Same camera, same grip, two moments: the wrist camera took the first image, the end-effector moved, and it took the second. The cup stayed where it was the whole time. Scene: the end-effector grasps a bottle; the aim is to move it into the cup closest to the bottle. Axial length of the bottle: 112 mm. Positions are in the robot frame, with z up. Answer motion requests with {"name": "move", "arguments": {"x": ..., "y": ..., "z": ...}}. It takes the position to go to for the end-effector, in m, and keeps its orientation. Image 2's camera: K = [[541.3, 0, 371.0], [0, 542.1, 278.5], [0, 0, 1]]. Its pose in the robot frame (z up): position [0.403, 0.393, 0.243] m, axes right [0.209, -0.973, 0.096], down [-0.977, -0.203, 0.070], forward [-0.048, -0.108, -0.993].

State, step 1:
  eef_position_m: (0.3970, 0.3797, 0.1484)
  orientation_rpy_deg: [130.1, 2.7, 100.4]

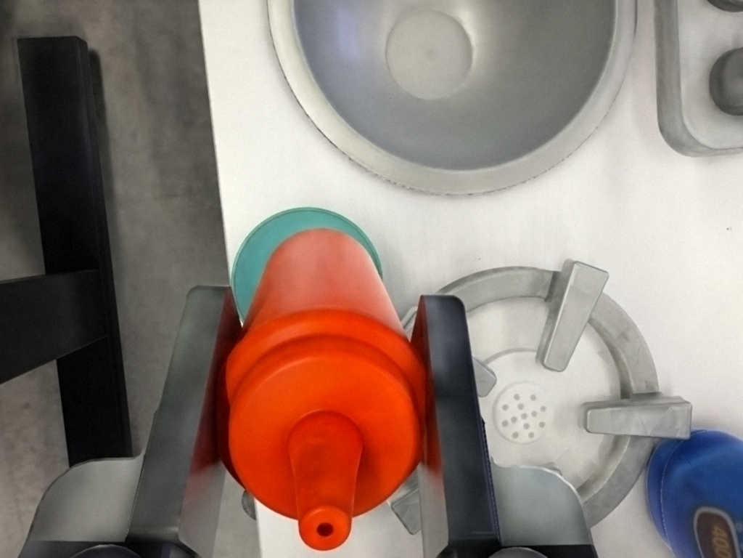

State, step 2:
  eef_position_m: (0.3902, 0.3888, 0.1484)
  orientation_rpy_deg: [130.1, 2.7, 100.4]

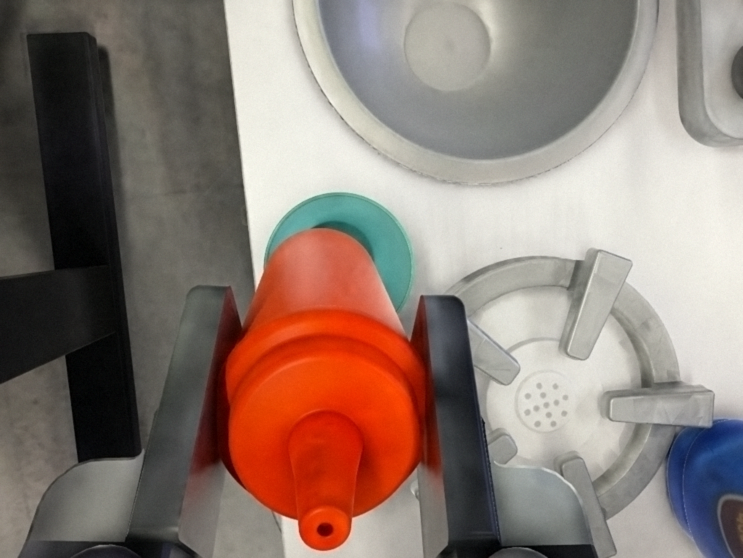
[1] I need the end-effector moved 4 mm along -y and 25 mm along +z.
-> {"name": "move", "arguments": {"x": 0.3902, "y": 0.3848, "z": 0.1734}}
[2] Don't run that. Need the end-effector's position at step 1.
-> (0.3970, 0.3797, 0.1484)
